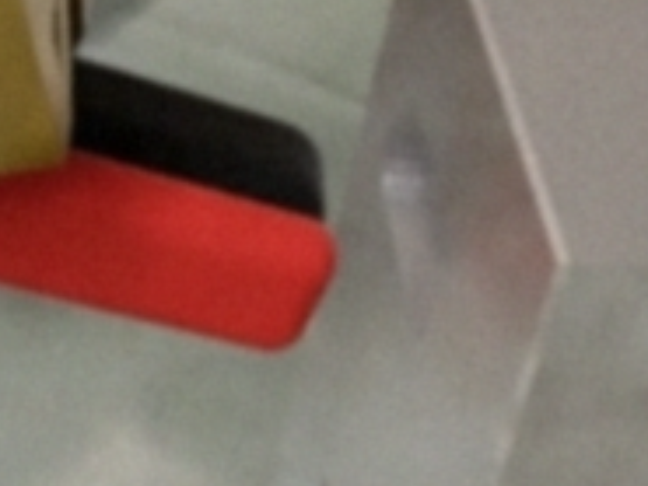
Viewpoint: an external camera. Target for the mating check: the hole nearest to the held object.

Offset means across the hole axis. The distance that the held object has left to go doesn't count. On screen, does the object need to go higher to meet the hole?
Yes
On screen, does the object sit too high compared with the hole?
No
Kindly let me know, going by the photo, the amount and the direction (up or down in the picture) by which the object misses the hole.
Down, 3 mm
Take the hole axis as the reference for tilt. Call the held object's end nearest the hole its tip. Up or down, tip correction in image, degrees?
Up 15°
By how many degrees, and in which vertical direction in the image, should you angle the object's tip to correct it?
15° up
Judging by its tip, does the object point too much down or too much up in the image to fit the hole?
down
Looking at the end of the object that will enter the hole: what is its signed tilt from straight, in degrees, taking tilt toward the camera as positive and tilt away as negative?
-2°
